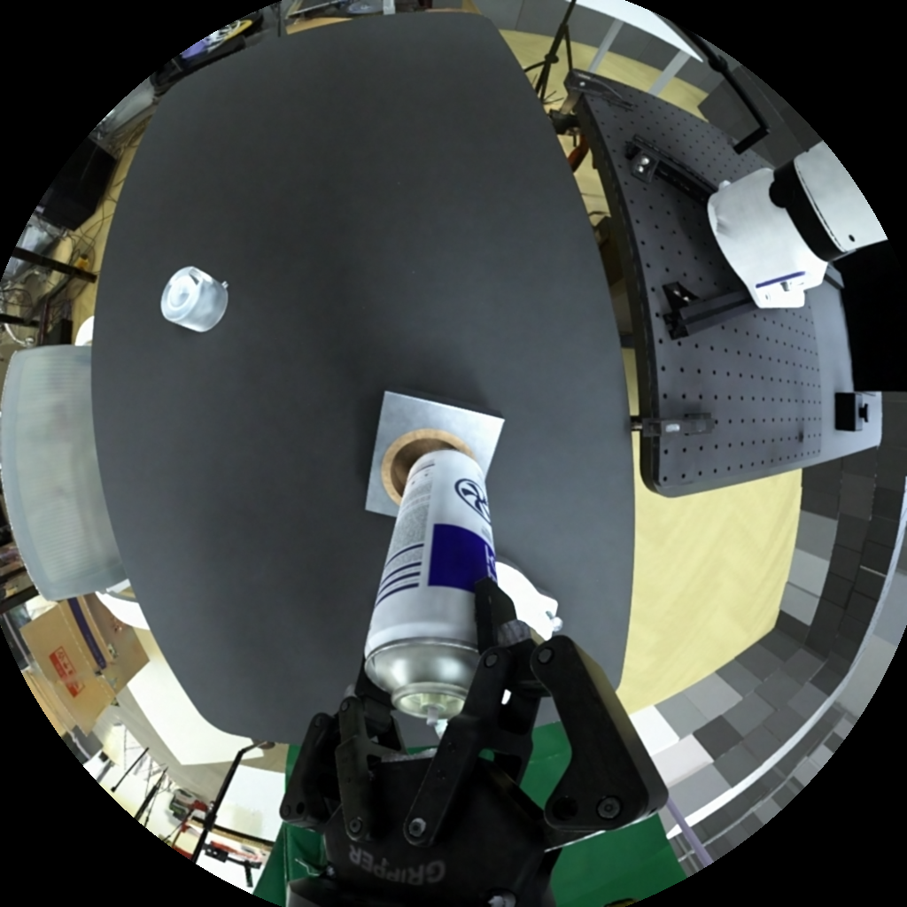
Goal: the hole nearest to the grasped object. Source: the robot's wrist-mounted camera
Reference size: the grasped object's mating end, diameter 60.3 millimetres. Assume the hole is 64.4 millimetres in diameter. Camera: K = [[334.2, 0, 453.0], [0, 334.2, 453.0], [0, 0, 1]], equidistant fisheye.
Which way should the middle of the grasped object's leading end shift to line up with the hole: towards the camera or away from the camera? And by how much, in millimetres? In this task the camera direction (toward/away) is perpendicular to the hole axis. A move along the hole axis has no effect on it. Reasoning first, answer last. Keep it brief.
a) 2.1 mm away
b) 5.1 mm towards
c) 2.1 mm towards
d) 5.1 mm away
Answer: Leading end at [446, 481], hole at [429, 475]
Gap along the axis ≈ 3.5 mm
Pushed straight in, it lands at [446, 479]
Its miss has a component of 2.3 px away from the camera
Scale that way ≈ 1.1 px/mm
Offset = 2.3 / 1.1 = 2.1 mm
Final answer: c

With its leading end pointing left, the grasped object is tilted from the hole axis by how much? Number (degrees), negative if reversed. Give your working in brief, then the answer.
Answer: Leading end at [446, 481]
50 mm back along its center line: [444, 517]
If it were straight, that would be at [444, 516]
The difference has a component of 0.2 px left
At about 1.49 px/mm, that's 0.2 / 1.49 = 0.1 mm
Its rear end leans asin(0.1 / 50) = 0° that way
Final answer: 0

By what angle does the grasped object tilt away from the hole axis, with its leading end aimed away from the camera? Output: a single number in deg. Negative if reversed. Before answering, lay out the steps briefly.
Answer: Leading end at [446, 481]
50 mm back along its center line: [444, 517]
If it were straight, that would be at [444, 516]
The difference has a component of 1.6 px away from the camera
At about 1.24 px/mm, that's 1.6 / 1.24 = 1.3 mm
Its rear end leans asin(1.3 / 50) = 1° that way, so its leading end points towards the camera
Final answer: -1

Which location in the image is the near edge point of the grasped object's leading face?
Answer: [450, 448]

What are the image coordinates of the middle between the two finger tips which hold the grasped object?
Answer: [437, 612]

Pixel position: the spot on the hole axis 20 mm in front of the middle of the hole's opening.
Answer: [427, 487]

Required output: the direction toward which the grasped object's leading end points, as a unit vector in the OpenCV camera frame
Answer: [0.01, -0.41, 0.91]

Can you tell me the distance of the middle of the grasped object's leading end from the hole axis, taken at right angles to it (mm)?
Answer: 14.0 mm
